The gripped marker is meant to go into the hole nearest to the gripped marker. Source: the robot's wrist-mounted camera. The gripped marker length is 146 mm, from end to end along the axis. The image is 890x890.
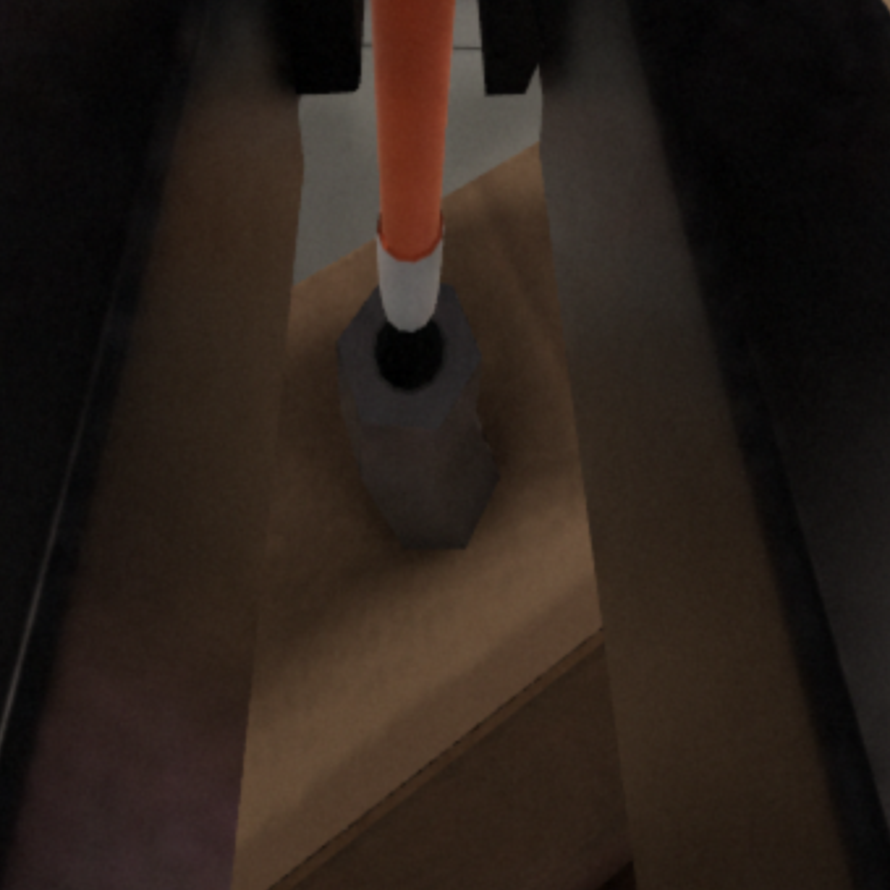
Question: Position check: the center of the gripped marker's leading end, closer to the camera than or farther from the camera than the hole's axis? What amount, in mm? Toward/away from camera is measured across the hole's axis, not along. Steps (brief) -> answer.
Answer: Leading end at [409, 304], hole at [409, 348]
Gap along the axis ≈ 24.4 mm
Pushed straight in, it lands at [407, 364]
Its miss has a component of 15.8 px closer to the camera
Scale that way ≈ 6.22 px/mm
Offset = 15.8 / 6.22 = 2.5 mm
Final answer: 2.5 mm closer
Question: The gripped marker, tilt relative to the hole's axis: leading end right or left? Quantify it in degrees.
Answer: 0°
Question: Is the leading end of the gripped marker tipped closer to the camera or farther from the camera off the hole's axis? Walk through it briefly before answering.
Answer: If it were straight, the gripped marker would be seen about 22° from end-on
It's seen about 14° from end-on
Its back end leans 22 - 14 = 8° closer to the camera, so its leading end points farther from the camera
Final answer: Farther
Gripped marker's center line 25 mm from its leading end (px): [410, 257]
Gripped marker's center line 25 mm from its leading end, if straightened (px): [412, 230]
